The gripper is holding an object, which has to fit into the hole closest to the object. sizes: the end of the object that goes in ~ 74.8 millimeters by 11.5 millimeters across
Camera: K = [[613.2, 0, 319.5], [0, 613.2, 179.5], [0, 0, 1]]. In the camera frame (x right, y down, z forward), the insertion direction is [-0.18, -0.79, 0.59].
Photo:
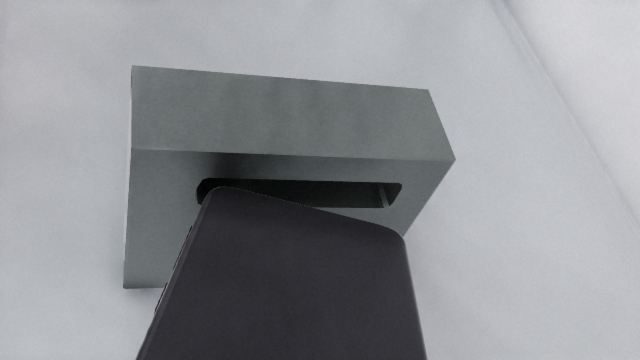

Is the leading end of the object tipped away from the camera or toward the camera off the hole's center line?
Away

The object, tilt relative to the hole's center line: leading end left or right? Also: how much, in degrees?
Right, 8 degrees
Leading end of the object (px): [305, 216]
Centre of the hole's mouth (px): [301, 194]
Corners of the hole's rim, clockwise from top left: [198, 177], [405, 183], [389, 208], [193, 205]
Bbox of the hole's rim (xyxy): [193, 177, 405, 208]
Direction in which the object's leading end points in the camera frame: [0.02, -0.43, 0.90]
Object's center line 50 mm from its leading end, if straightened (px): [330, 343]
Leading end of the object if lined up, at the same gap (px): [306, 217]
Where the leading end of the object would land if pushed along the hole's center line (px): [301, 193]
